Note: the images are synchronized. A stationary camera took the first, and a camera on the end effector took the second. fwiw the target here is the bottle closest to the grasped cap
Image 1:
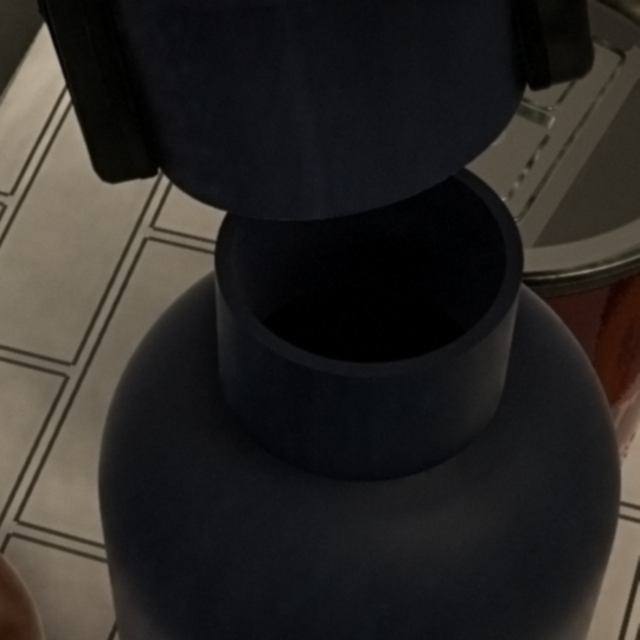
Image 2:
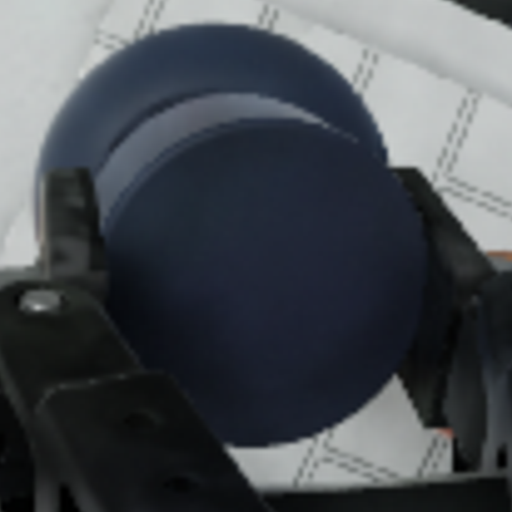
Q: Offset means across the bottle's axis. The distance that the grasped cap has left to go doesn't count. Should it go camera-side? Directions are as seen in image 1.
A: Yes.

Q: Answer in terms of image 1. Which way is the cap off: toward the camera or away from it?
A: Away from the camera, 4.3 mm.

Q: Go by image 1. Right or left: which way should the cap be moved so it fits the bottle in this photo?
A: right

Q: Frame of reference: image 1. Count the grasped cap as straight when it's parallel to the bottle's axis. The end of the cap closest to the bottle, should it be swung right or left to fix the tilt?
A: It should be swung left.

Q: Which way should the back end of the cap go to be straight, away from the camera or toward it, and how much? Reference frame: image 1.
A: Toward the camera, 9 degrees.

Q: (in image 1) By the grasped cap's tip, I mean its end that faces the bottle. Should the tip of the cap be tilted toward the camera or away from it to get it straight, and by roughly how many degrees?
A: Away from the camera, 9°
